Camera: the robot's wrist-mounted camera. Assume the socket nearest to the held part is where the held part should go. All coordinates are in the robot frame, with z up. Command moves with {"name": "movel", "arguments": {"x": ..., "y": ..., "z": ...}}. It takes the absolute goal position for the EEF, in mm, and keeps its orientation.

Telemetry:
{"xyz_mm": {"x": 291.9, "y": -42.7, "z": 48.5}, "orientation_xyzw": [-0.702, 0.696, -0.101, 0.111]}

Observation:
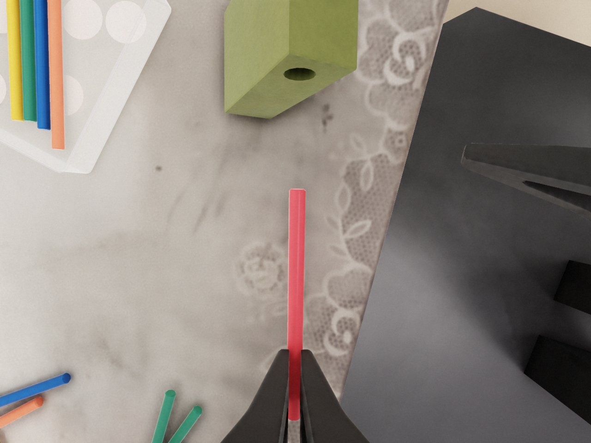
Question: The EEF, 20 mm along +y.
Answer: {"name": "movel", "arguments": {"x": 291.9, "y": -22.7, "z": 48.5}}
